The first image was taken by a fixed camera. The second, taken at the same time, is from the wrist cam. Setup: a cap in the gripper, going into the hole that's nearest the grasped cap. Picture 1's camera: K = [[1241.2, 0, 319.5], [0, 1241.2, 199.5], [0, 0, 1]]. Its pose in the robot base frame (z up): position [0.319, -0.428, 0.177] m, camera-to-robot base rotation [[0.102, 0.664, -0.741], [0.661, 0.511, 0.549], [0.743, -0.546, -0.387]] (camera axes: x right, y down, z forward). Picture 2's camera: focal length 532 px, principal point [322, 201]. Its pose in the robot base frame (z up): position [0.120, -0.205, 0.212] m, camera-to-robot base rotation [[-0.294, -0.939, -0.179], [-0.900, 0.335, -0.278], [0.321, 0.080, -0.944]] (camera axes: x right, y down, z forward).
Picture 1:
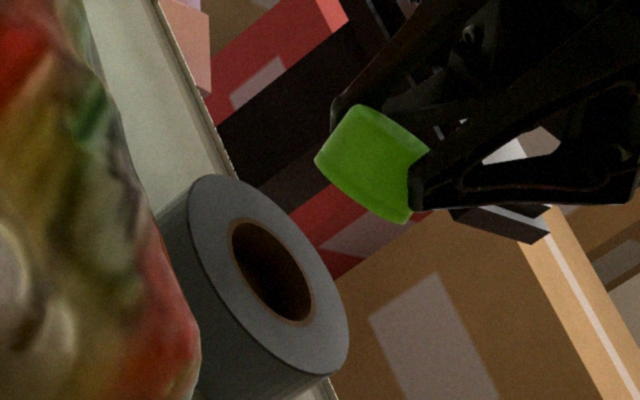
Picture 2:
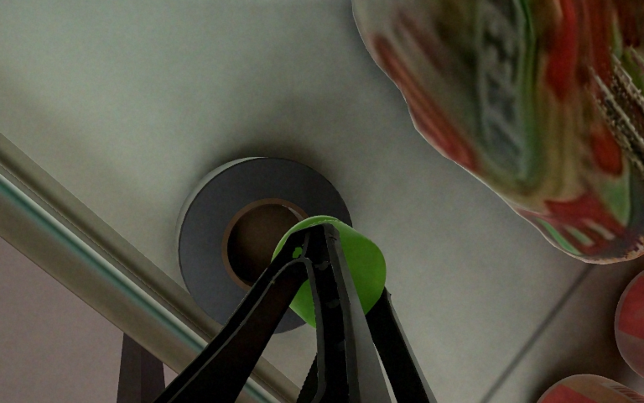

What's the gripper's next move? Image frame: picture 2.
Tilt the cap's tail end 14° left and 14° toward the top of the picture, pivoting on its leading end. Move the cap 4.4 mm left and 1.5 mm toward the bottom of the picture. Then guide it straight in.
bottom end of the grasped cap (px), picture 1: [359, 191]
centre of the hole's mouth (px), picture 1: [272, 271]
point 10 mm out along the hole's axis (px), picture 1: [298, 252]
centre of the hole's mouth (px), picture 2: [271, 247]
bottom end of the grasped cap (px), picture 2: [312, 260]
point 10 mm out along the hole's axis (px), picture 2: [277, 252]
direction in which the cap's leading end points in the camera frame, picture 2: [-0.53, -0.31, 0.79]
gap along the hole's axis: 36.0 mm
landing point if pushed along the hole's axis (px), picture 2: [282, 242]
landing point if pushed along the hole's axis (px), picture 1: [260, 263]

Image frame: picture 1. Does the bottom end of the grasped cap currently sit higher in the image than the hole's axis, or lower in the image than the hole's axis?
higher

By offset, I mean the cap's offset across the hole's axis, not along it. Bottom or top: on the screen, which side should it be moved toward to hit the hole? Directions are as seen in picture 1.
bottom
